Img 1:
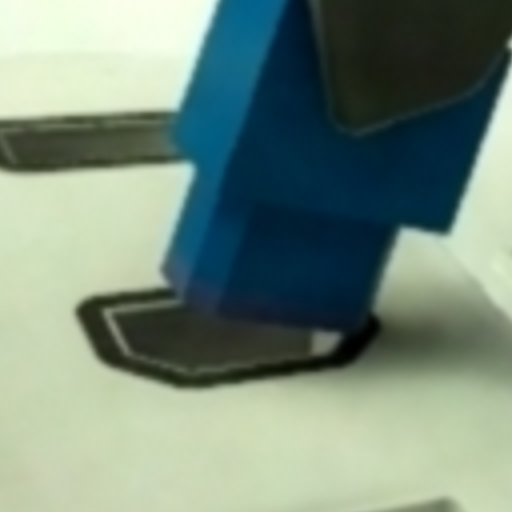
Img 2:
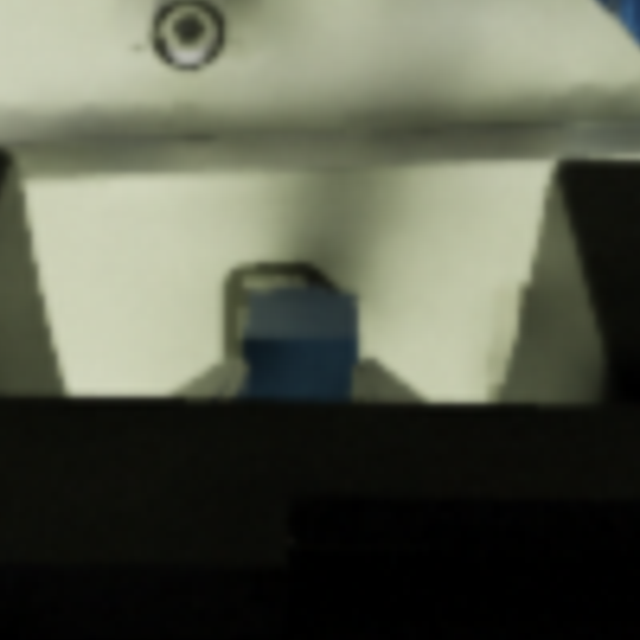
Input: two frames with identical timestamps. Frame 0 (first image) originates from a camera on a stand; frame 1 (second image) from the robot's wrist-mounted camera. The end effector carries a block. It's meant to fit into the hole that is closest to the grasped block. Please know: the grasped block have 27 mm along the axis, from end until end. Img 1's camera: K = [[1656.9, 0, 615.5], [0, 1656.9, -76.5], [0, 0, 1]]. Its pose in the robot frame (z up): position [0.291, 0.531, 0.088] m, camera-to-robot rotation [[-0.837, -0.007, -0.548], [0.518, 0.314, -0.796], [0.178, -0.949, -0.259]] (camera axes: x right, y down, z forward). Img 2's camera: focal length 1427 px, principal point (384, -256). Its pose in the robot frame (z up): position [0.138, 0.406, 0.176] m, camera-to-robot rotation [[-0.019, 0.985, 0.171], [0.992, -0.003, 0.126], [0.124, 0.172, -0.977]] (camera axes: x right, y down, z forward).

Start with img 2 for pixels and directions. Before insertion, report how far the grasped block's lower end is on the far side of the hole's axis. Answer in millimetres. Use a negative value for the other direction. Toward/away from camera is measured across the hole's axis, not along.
-1

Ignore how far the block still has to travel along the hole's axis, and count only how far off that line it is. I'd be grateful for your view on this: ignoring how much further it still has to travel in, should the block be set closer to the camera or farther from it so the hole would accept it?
farther

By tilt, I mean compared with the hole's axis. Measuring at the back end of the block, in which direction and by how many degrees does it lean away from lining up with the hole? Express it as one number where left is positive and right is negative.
+3.3°

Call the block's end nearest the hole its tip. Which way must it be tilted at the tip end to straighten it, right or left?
left

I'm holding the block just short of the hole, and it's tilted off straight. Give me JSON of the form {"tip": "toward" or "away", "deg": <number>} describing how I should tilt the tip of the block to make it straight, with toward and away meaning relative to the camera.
{"tip": "toward", "deg": 15.5}

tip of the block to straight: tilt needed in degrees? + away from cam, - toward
-15.5°
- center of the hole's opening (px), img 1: (237, 328)
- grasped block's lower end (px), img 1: (267, 305)
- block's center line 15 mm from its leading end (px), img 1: (329, 134)
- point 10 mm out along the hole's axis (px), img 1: (252, 218)
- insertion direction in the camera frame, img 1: [-0.18, 0.95, 0.26]
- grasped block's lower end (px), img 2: (303, 354)
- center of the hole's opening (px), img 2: (286, 352)
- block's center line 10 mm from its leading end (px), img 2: (301, 384)
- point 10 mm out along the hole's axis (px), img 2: (290, 403)
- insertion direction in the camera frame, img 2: [-0.12, -0.17, 0.98]
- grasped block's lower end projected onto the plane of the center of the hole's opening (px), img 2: (301, 340)
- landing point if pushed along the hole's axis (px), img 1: (263, 337)

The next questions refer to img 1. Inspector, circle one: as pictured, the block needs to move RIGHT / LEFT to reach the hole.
Left

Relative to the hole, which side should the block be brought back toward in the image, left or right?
Left

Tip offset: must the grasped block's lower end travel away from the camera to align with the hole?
yes

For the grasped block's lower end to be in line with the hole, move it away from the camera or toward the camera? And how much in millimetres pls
away, 1 mm
